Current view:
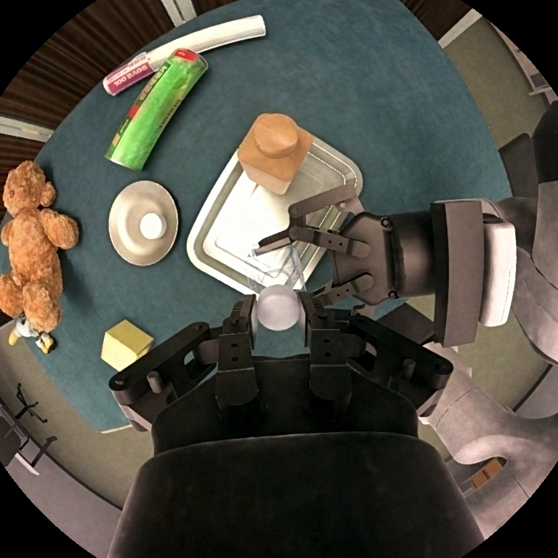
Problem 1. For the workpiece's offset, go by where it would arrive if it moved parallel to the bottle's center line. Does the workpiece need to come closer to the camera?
Yes.
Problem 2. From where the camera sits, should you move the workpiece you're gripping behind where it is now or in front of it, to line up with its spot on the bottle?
In front
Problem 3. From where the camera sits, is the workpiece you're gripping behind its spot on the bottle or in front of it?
Behind
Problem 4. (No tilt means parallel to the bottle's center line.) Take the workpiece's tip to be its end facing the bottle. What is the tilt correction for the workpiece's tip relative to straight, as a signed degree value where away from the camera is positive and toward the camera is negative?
+9°
